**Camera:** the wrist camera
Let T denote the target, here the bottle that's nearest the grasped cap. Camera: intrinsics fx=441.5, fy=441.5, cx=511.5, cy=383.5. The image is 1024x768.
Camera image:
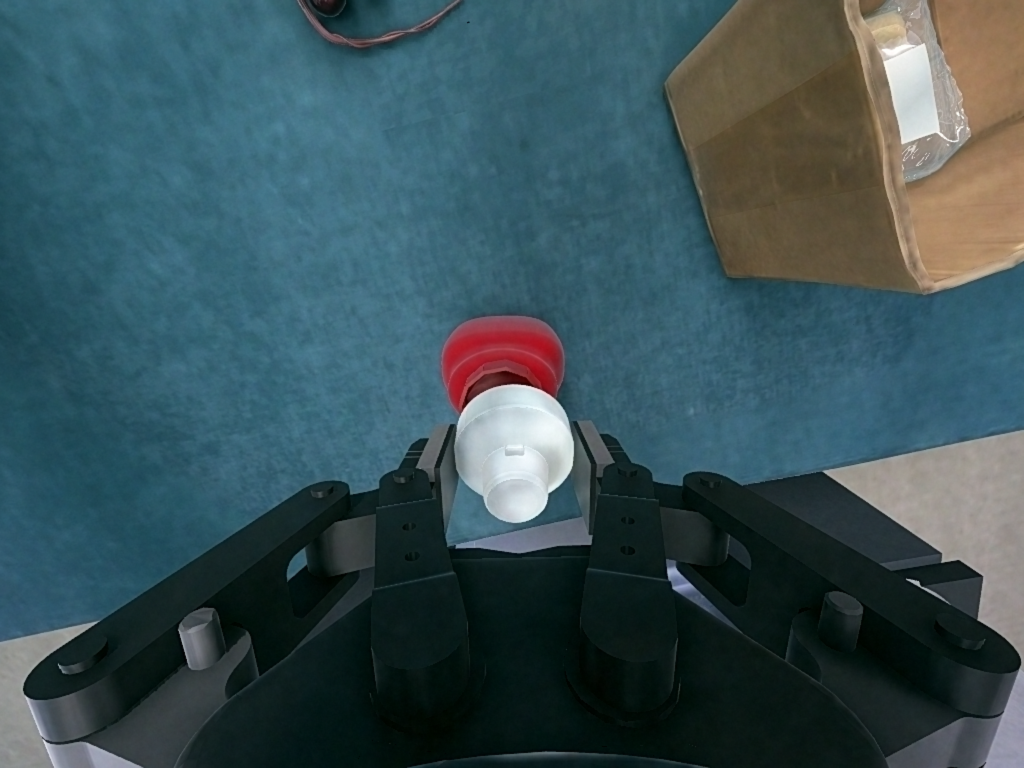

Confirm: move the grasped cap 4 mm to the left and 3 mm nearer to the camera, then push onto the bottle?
No. Swing the grasped cap's tail end 12.3° nearer to the camera, pivoting on its leading end. Then make that move, and slide it straight on.
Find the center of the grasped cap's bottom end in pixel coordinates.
[513, 432]
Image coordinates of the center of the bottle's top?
[502, 409]
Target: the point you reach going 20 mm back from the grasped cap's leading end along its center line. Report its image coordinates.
[514, 467]
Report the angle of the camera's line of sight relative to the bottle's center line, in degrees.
19.7
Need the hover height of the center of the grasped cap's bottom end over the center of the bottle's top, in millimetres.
17
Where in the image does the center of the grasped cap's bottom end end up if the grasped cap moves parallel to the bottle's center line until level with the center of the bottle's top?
[512, 416]
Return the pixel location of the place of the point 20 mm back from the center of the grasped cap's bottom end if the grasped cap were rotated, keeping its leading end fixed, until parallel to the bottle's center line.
[514, 456]
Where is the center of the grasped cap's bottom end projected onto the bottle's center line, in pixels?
[502, 425]
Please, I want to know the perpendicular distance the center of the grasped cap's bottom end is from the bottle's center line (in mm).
5
